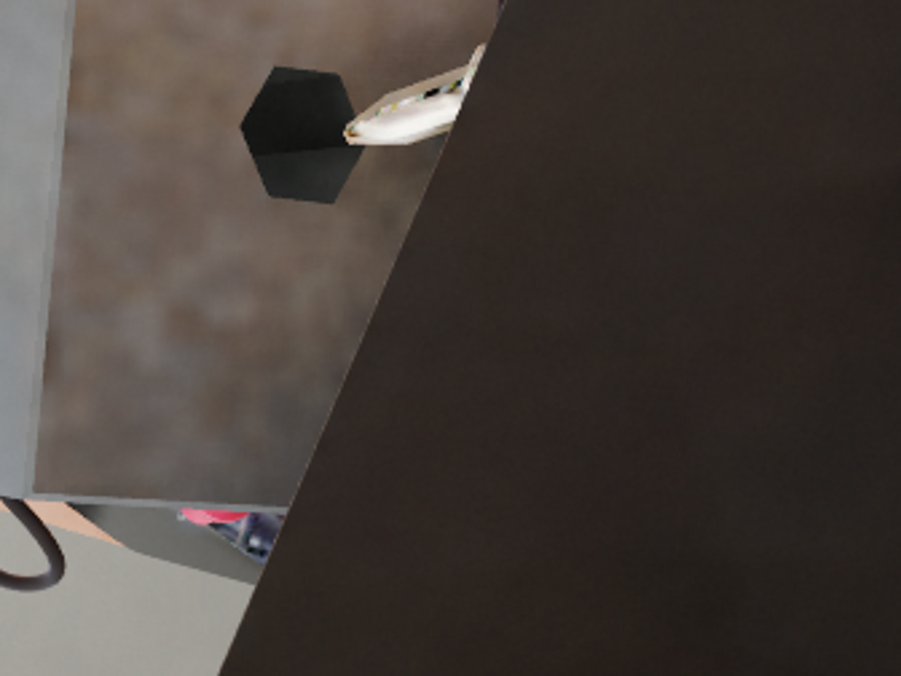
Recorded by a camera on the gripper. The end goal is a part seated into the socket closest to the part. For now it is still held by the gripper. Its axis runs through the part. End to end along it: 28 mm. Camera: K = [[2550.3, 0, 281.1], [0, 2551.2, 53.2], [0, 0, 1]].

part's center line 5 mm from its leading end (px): x=419, y=110
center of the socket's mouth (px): x=303, y=135
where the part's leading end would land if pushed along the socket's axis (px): x=321, y=139
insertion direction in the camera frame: [-0.46, 0.08, 0.89]

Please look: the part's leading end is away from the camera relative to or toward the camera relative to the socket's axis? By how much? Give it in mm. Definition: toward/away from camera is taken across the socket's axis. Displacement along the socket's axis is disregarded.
away, 1.0 mm

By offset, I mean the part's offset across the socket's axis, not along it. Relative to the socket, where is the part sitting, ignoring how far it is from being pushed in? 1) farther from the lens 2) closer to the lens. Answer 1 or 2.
1
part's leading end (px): x=348, y=135

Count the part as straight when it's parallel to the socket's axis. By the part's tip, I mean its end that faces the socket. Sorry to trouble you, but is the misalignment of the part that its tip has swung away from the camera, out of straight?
No

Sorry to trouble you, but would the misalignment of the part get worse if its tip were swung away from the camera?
No

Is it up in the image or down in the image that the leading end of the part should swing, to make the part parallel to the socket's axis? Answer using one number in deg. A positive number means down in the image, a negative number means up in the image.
-10

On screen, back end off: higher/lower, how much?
Higher, 10°
